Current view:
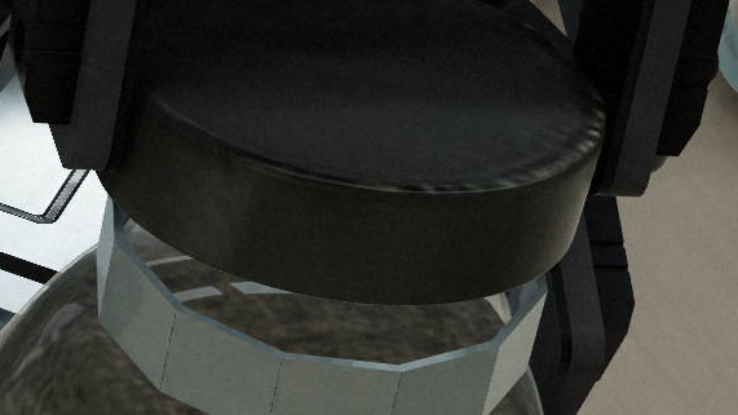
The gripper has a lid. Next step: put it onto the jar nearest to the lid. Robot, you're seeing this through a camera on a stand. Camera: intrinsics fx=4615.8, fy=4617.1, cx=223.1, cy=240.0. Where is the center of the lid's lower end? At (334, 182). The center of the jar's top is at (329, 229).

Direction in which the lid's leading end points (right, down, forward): [-0.16, 0.87, 0.47]
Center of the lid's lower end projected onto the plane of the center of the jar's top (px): (327, 210)
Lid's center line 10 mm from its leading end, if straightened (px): (347, 123)

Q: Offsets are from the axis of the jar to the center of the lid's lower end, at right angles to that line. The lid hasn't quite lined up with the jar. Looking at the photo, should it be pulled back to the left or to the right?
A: It should be pulled back to the right.

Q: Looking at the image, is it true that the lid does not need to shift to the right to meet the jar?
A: No

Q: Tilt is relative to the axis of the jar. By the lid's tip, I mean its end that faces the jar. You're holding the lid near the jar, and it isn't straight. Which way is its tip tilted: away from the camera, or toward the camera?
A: toward

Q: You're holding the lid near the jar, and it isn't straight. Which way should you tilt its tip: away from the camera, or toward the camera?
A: away

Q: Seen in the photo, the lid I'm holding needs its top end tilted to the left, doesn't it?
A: No

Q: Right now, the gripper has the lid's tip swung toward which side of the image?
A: Right

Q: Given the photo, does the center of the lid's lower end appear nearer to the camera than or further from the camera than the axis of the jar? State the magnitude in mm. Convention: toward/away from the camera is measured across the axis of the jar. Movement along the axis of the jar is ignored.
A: 4 mm further

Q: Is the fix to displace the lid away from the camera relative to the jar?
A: No
